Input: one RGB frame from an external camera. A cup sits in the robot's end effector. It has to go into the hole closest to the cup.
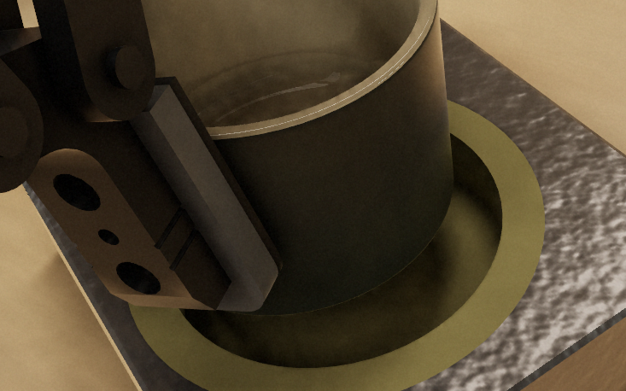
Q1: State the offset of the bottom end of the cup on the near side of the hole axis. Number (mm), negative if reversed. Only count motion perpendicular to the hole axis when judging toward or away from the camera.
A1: -7.6

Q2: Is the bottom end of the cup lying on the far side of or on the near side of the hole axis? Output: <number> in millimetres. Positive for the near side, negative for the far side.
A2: -7.6

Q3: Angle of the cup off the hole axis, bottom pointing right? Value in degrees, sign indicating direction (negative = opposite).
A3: -0.8

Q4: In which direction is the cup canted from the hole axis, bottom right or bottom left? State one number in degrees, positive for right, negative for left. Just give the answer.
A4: -0.8

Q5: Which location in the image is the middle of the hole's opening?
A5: (332, 223)

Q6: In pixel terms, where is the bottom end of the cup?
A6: (296, 192)

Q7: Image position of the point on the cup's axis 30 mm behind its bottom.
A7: (262, 57)

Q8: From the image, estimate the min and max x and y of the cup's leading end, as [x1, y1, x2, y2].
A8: [142, 91, 453, 318]

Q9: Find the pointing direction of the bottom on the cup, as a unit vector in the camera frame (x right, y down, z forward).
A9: [0.12, 0.75, 0.65]

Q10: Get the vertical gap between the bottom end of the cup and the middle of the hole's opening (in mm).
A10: 2.0 mm

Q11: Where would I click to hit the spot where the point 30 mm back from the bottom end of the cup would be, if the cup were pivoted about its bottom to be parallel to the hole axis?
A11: (259, 59)

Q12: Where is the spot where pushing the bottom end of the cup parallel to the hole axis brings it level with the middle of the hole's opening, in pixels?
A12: (299, 200)
